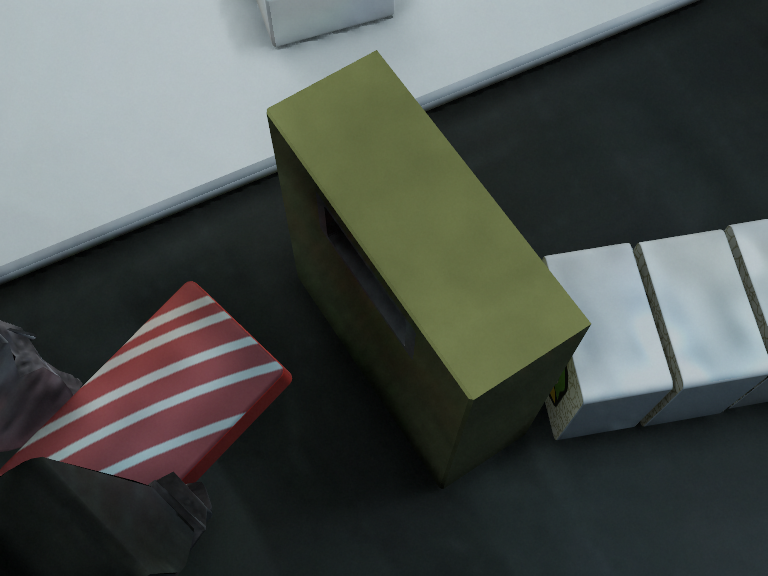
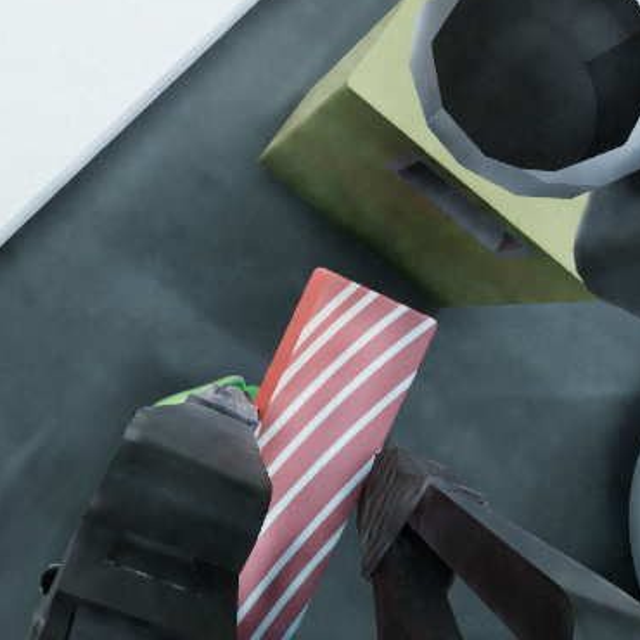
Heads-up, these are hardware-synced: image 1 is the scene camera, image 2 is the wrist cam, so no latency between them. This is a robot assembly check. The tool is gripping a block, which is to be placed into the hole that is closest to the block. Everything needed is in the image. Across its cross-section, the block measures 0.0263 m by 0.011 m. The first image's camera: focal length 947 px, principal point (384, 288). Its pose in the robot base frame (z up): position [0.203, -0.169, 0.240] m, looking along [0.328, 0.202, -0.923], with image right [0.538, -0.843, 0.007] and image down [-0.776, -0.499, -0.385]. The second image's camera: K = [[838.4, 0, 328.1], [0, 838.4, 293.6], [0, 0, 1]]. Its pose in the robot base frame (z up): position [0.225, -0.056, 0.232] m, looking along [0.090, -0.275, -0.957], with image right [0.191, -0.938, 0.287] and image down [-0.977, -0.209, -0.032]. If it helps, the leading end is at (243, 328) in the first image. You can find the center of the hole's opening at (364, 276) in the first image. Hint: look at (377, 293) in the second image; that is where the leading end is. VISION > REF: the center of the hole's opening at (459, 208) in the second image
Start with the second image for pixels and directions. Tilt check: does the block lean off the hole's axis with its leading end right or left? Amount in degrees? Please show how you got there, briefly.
Leading end at (377, 293)
50 mm back along its center line: (277, 511)
If it were straight, that would be at (237, 499)
The difference has a component of 40.3 px right
At about 4.97 px/mm, that's 40.3 / 4.97 = 8.1 mm
Its rear end leans asin(8.1 / 50) = 9° that way, so its leading end points left
=> left, 9 deg
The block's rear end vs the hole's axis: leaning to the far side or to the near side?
far side
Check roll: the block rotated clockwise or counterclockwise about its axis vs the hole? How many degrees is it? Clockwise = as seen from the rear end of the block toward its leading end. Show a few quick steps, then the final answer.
Across its leading end, its midline runs from (322, 267) to (430, 317)
Matched to the hole, that would run from (321, 267) to (432, 318)
So it's rolled about 4° clockwise
=> clockwise, 4 deg
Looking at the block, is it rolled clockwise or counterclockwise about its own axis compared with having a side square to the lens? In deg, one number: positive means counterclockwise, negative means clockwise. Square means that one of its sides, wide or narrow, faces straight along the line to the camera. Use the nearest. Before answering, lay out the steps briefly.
Across its leading end, its midline runs from (322, 267) to (430, 317)
Square to the camera, that would run from (320, 266) to (435, 319)
So it's rolled about 21° clockwise
=> -21
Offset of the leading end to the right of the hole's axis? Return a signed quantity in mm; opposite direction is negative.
-4.2
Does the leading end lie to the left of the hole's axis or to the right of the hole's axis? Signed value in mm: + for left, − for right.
+4.2
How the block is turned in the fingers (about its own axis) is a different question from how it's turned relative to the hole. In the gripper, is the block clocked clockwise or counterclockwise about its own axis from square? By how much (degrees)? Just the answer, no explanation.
clockwise, 5 deg
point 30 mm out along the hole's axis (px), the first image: (231, 355)
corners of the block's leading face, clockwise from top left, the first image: (189, 276), (204, 290), (296, 378), (286, 370)
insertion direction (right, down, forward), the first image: [0.84, -0.50, 0.22]
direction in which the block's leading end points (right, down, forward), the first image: [0.69, -0.72, 0.12]
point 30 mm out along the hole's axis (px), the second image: (382, 323)
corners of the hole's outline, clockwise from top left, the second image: (395, 171), (420, 160), (525, 247), (493, 252)
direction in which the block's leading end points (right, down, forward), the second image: [0.42, -0.91, -0.02]
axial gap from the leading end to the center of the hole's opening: 25.2 mm
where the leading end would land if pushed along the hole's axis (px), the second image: (442, 198)
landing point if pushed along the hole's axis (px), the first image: (353, 263)
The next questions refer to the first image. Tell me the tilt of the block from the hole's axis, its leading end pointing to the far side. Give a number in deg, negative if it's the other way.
-5
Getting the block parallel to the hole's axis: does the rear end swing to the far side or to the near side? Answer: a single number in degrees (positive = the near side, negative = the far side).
+5
